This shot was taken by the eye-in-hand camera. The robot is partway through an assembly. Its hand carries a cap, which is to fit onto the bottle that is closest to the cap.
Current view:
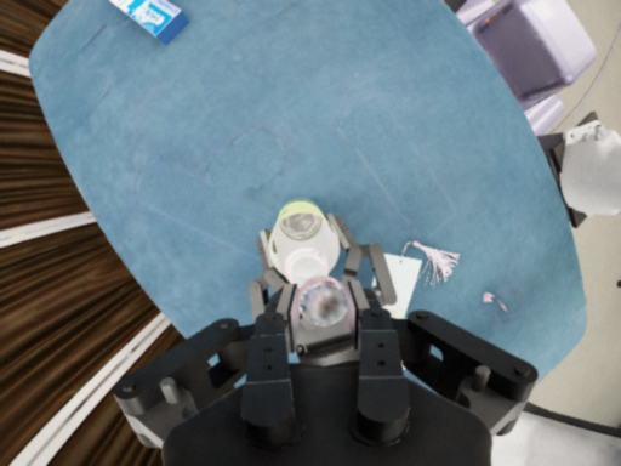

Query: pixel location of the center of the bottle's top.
(307, 272)
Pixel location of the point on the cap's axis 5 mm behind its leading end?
(322, 302)
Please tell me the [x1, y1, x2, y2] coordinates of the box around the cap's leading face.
[297, 275, 347, 319]
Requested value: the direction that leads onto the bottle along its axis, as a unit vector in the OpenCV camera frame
[0.01, -0.18, 0.98]
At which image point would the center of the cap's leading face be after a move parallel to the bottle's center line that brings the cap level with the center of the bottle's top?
(321, 280)
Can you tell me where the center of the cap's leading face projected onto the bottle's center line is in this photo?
(306, 289)
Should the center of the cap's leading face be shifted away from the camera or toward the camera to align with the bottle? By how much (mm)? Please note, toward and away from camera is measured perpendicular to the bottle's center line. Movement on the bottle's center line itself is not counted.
Toward, 5.9 mm
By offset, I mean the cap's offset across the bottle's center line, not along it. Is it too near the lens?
No
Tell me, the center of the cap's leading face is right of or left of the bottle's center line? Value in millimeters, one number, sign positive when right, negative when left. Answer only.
9.1
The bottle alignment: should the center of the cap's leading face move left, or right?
Left
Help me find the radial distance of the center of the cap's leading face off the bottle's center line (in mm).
10.9 mm
